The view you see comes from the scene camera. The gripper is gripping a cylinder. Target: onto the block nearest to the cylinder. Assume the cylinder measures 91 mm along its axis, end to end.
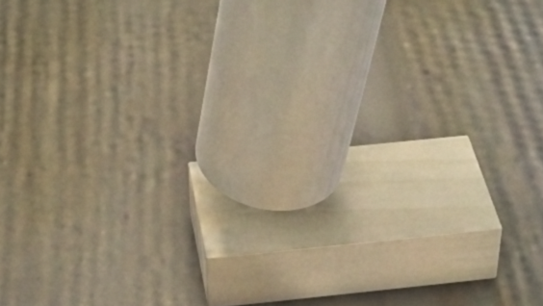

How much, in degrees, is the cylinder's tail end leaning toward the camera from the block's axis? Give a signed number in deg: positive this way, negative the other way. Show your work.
If it were straight, the cylinder would be seen about 49° from end-on
It's seen about 47° from end-on
Its tail end leans 49 - 47 = 2° toward the camera, so its leading end points away from the camera
Answer: 2
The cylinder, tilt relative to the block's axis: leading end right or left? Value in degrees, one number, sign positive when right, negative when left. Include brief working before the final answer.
Leading end at [269, 157]
30 mm back along its center line: [294, 42]
If it were straight, that would be at [269, 36]
The difference has a component of 24.2 px right
At about 5.33 px/mm, that's 24.2 / 5.33 = 4.5 mm
Its tail end leans asin(4.5 / 30) = 9° that way, so its leading end points left
Answer: -9
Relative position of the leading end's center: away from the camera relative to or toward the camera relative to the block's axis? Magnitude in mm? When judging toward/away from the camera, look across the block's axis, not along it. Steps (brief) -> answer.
Leading end at [269, 157], block at [342, 194]
Gap along the axis ≈ 11.4 mm
Pushed straight on, it lands at [269, 199]
Its miss has a component of 7.6 px toward the camera
Scale that way ≈ 3.27 px/mm
Offset = 7.6 / 3.27 = 2.3 mm
Answer: Toward, 2.3 mm
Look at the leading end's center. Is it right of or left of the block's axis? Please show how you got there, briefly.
Leading end at [269, 157], block at [342, 194]
Gap along the axis ≈ 11.4 mm
Pushed straight on, it lands at [269, 199]
Its miss has a component of 72.8 px left
Scale that way ≈ 4.9 px/mm
Offset = 72.8 / 4.9 = 14.9 mm
Answer: Left
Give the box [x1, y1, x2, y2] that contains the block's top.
[187, 133, 503, 259]
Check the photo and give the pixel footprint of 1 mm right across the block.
4.9
